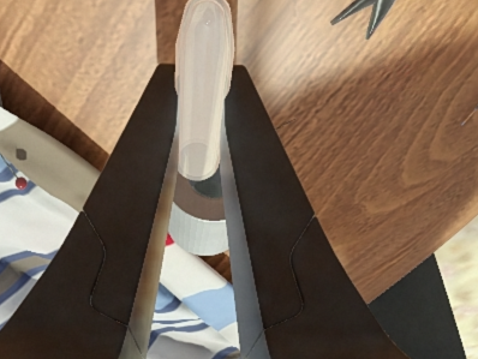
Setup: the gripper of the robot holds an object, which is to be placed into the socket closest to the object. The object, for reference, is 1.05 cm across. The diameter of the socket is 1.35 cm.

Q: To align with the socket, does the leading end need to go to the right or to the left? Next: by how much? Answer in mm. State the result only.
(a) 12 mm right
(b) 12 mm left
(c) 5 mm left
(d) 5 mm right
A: d

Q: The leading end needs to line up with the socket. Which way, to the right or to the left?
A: Right

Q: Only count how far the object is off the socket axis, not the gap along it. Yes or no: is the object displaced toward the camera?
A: Yes

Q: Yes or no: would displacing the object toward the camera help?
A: No

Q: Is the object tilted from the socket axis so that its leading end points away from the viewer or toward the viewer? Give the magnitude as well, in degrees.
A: 1 deg away
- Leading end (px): [196, 159]
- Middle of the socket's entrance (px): [213, 172]
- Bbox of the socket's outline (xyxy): [187, 148, 240, 198]
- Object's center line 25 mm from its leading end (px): [199, 119]
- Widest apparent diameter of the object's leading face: 45 px
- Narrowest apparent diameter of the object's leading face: 42 px
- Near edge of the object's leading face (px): [193, 180]
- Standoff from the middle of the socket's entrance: 13 mm
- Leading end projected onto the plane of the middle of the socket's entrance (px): [195, 175]
